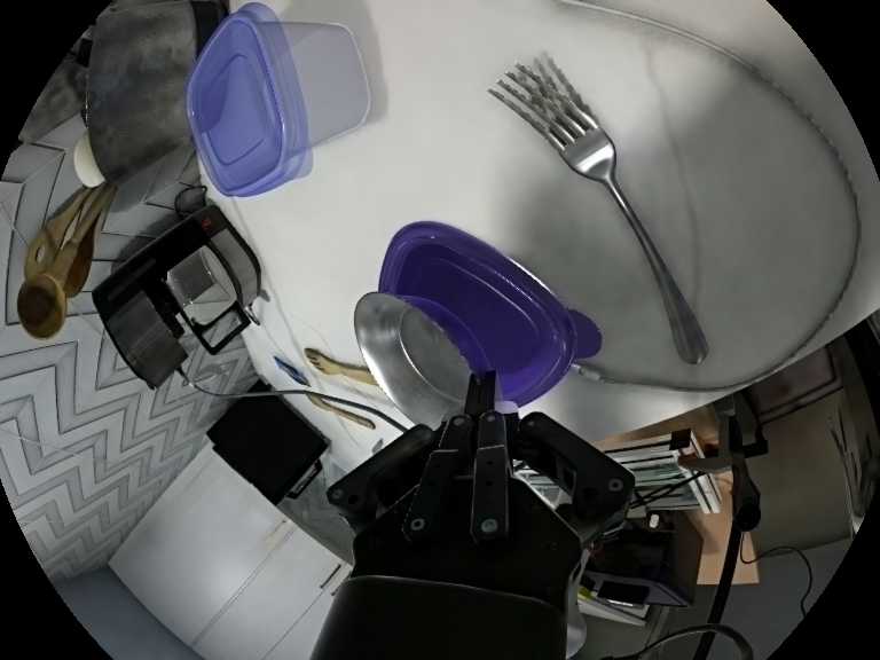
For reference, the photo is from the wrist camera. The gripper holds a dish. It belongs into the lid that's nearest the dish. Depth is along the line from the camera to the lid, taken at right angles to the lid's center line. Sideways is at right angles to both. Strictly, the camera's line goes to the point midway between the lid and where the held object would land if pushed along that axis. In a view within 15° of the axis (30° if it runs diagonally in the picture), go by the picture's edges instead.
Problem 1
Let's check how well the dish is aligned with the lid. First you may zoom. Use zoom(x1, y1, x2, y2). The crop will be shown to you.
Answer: zoom(290, 110, 690, 510)
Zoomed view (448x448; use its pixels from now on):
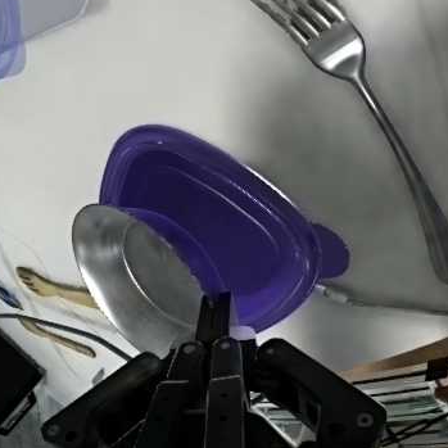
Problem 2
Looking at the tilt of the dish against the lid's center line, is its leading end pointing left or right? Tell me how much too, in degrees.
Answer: 11 degrees right
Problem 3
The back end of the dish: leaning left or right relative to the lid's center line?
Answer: left
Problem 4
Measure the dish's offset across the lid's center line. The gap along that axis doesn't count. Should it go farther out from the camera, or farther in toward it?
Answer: Farther out from the camera, 6.4 mm.
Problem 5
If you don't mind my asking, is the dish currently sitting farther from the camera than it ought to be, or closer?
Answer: closer
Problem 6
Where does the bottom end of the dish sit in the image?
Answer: (169, 275)
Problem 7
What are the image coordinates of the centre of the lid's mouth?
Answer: (186, 255)
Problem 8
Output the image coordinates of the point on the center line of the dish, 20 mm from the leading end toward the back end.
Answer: (148, 292)
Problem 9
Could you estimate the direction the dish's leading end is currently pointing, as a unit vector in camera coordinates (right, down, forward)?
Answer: [0.67, -0.49, 0.56]
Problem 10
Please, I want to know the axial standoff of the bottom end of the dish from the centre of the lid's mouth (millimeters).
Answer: 26.1
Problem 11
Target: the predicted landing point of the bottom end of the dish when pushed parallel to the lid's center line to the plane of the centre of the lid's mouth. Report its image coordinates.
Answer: (189, 251)
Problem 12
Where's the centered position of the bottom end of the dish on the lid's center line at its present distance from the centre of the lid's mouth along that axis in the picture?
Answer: (167, 280)
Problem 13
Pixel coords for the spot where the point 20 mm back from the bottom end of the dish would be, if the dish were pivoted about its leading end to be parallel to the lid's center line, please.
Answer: (152, 296)
